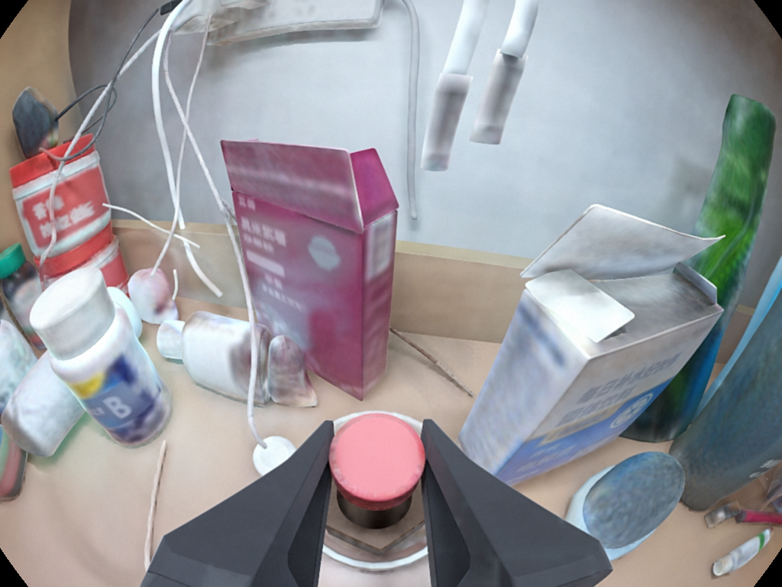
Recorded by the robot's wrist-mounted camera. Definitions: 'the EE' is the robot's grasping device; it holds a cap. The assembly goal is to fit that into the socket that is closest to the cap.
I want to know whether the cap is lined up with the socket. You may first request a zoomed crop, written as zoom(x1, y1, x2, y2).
zoom(290, 410, 440, 560)
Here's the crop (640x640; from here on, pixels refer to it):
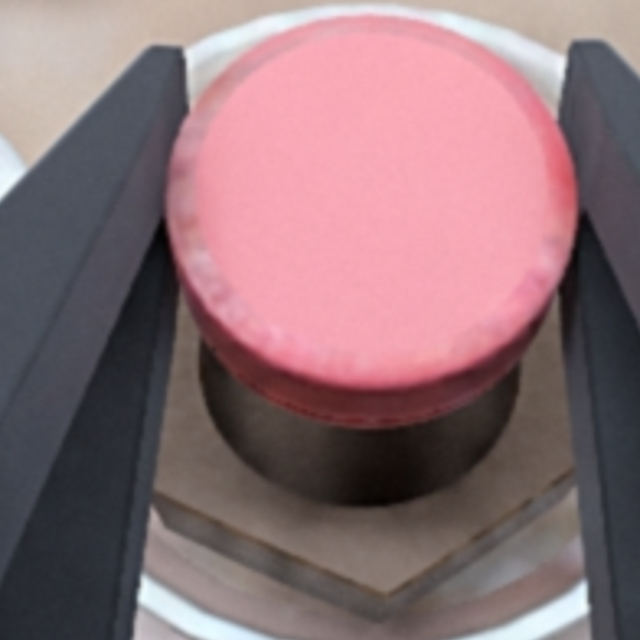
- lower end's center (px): [367, 251]
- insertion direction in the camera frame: [-0.06, 0.80, 0.60]
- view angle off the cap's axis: 16°
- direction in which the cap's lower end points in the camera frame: [-0.06, 0.73, 0.68]
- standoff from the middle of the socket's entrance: 38.0 mm
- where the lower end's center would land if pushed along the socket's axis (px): [359, 372]
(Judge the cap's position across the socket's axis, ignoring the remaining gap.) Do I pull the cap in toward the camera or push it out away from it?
Push it out away from the camera, 1.6 mm.
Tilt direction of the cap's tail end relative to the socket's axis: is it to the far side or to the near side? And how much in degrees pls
near side, 6°
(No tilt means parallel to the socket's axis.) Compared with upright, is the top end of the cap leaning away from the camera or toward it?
toward
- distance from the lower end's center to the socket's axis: 1.6 mm
